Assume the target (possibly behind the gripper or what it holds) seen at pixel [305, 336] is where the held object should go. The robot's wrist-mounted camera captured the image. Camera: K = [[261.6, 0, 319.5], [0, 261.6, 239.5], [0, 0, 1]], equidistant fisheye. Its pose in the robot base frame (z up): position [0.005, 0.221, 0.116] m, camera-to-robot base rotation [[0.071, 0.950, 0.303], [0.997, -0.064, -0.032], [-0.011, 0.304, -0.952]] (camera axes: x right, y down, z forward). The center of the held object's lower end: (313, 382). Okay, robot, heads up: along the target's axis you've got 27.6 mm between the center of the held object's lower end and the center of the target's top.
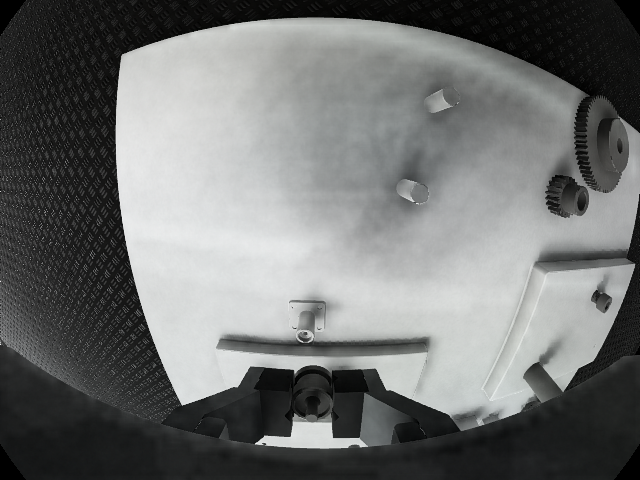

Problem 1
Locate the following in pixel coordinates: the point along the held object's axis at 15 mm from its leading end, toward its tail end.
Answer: (312, 405)

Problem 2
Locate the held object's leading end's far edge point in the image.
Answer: (311, 398)

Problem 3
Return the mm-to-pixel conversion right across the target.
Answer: 2.3

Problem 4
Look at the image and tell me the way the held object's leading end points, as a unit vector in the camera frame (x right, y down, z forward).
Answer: [0.00, 0.02, 1.00]

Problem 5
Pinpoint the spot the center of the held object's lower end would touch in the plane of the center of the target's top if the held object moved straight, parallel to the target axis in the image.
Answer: (315, 336)

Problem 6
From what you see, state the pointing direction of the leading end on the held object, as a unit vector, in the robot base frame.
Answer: [0.32, -0.04, -0.95]

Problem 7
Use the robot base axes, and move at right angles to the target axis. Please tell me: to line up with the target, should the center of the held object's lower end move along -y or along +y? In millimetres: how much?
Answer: -y, 4.5 mm

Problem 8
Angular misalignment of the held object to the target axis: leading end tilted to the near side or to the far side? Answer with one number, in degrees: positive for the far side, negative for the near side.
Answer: 19

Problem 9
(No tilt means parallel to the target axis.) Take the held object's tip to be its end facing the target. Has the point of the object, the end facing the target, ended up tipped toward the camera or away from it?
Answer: Away from it

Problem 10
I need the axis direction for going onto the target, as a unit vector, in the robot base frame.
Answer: [0.00, 0.00, -1.00]

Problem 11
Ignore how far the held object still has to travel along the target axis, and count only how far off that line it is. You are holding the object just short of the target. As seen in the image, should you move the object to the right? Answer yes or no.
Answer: No
